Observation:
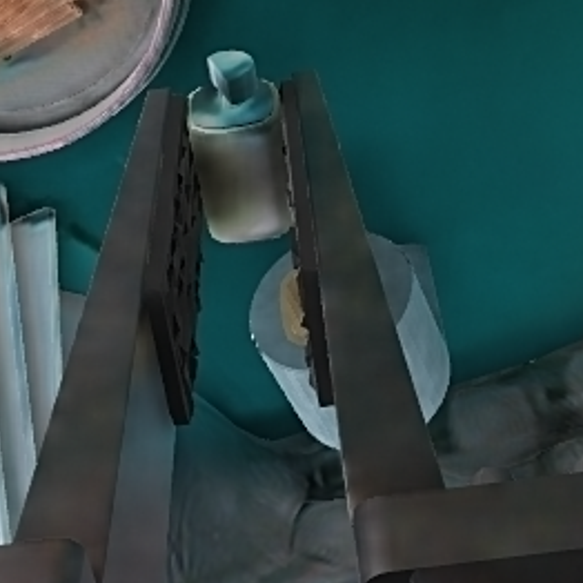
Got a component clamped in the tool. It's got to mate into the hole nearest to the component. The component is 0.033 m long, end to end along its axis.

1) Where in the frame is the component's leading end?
(252, 218)

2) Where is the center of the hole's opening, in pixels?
(329, 295)

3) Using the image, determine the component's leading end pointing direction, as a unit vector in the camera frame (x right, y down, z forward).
[0.11, 0.85, 0.52]

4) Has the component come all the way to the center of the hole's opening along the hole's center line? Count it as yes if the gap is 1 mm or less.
no

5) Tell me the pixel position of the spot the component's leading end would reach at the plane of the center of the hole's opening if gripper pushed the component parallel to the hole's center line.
(294, 295)

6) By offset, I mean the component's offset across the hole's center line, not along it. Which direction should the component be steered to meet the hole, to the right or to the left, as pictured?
It should be steered to the right.

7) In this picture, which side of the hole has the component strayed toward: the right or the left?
It has strayed toward the left.

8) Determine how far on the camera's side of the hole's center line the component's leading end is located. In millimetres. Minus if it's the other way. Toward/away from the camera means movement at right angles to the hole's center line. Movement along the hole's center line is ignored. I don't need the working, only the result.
-4.3

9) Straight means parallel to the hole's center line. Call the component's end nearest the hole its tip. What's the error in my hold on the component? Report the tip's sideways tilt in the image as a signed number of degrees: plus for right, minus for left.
-14°

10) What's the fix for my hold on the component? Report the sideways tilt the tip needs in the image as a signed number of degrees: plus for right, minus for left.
14°
